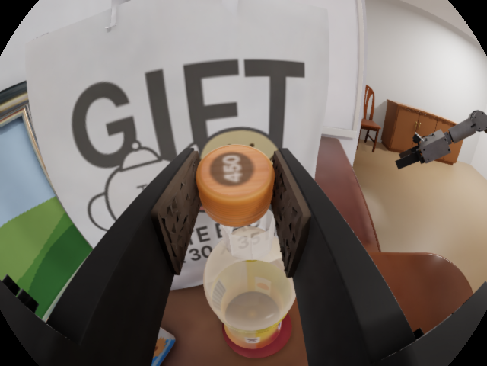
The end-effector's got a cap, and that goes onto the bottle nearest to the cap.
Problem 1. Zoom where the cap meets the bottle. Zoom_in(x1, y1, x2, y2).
zoom_in(170, 120, 320, 270)
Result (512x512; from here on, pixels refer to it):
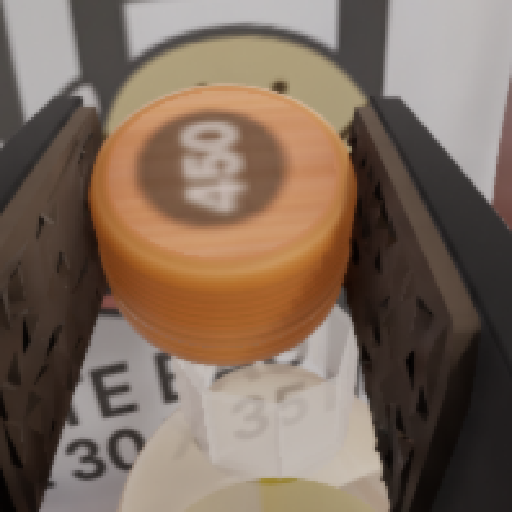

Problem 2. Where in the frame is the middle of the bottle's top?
(266, 338)

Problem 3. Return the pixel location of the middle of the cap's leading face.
(226, 260)

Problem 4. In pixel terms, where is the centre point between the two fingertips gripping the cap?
(225, 191)

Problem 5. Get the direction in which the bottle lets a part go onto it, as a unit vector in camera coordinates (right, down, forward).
[0.05, 0.84, 0.54]

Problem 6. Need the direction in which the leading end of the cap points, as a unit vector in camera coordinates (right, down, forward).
[0.00, 0.63, 0.78]

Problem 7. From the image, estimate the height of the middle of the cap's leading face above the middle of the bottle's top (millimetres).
10.2

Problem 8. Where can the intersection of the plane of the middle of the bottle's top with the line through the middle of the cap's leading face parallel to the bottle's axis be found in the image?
(231, 317)

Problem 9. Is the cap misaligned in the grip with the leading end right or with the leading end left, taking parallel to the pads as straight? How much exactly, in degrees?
0°

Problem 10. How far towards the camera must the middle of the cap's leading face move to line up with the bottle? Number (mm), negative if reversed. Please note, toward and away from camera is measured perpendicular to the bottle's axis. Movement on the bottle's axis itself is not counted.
+5.0

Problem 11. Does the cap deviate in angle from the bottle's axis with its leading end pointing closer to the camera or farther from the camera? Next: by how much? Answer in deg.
18° farther

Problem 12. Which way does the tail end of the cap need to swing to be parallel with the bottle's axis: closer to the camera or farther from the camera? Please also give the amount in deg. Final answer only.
18° farther

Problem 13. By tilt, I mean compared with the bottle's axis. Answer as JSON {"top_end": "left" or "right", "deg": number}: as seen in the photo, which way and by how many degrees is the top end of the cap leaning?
{"top_end": "right", "deg": 2}

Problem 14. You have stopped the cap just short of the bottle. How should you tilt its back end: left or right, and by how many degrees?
Left, 2°
